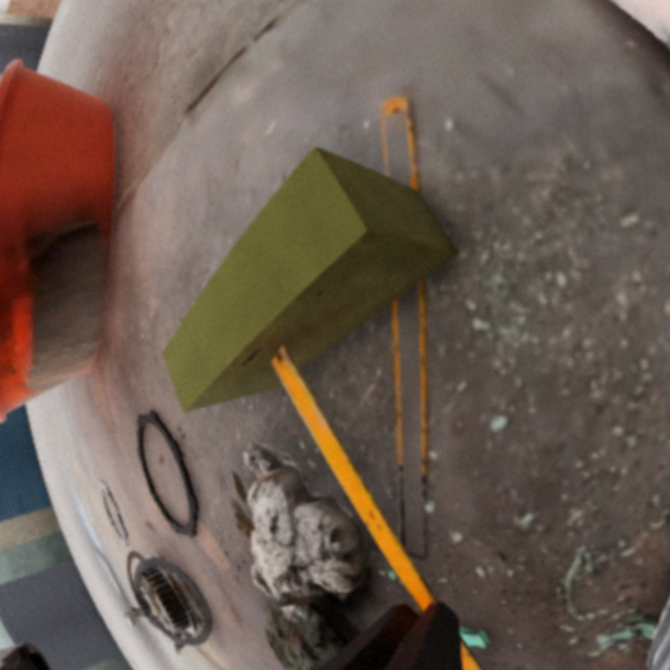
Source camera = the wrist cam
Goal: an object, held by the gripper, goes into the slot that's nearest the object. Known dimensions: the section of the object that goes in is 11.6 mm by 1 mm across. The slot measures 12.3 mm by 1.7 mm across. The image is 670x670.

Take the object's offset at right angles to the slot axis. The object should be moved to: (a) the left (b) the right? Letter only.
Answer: a

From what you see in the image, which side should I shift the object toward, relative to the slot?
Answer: The left

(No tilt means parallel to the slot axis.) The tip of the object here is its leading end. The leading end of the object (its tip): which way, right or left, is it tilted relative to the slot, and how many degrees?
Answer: Left, 5°

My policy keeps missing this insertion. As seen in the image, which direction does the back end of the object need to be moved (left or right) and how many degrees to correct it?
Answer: Left, 5 degrees

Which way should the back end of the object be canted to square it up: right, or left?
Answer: It should be canted left.
